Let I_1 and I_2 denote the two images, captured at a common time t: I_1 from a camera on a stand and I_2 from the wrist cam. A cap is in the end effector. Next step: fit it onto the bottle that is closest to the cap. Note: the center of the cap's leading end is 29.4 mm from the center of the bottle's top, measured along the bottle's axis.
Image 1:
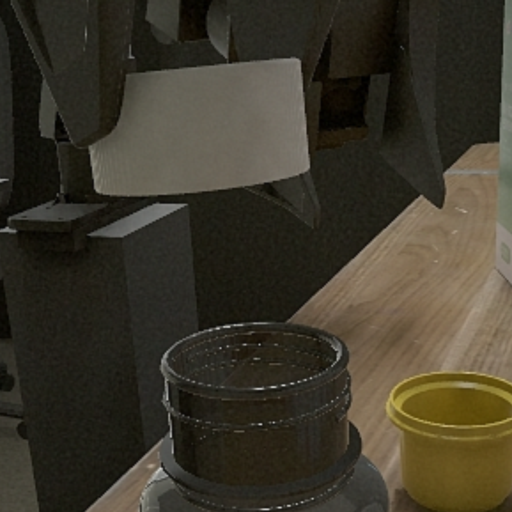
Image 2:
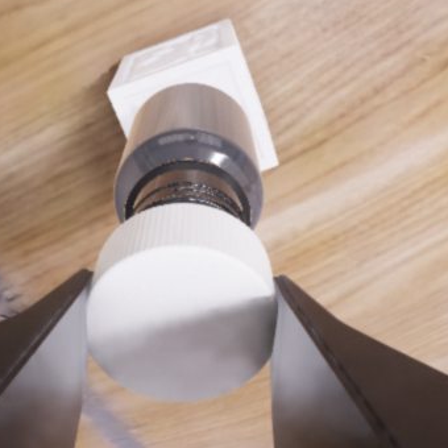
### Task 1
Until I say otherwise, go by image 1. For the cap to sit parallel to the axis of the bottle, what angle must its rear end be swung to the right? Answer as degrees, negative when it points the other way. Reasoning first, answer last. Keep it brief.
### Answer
Leading end at (202, 178)
10 mm back along its center line: (196, 119)
If it were straight, that would be at (198, 120)
The difference has a component of 2.2 px to the left
At about 5.86 px/mm, that's 2.2 / 5.86 = 0.4 mm
Its rear end leans asin(0.4 / 10) = 2° that way, so its leading end points to the right
Answer: 2
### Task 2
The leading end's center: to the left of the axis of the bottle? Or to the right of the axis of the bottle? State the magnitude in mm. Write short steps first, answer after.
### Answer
Leading end at (202, 178), bottle at (254, 352)
Gap along the axis ≈ 29.4 mm
Pushed straight on, it lands at (214, 336)
Its miss has a component of 38.5 px to the left
Scale that way ≈ 5.55 px/mm
Offset = 38.5 / 5.55 = 6.9 mm
Answer: left, 6.9 mm
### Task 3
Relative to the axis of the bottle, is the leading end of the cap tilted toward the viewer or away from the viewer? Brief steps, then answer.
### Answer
If it were straight, the cap would be seen about 80° from end-on
It's seen about 84° from end-on
Its rear end leans 84 - 80 = 4° away from the viewer, so its leading end points toward the viewer
Answer: toward
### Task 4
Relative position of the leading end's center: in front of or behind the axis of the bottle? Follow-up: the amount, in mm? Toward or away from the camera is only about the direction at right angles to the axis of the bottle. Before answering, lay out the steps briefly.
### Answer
Image 1: leading end at (202, 178), bottle at (254, 352)
Image 2: leading end at (183, 281), bottle at (185, 251)
Let g be the gap along the axis, d the offset away from image 1's camera, and s the offset to the right in image 1
s ≈ -6.9 mm
In image 1 it looks 30.8 mm out along the axis: 0.93 g + 0.36 d + 0.01 s = 30.8
In image 2 it looks 6.4 mm out along the axis: 0.55 g - 0.68 d + 0.48 s = 6.4
Solving: g = 29.5 mm, d = 9.6 mm
Answer: behind, 9.6 mm
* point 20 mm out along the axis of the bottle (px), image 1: (247, 241)
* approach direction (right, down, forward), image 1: [0.06, 0.94, 0.33]
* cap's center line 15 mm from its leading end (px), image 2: (181, 322)
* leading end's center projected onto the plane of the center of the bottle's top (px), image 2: (186, 213)
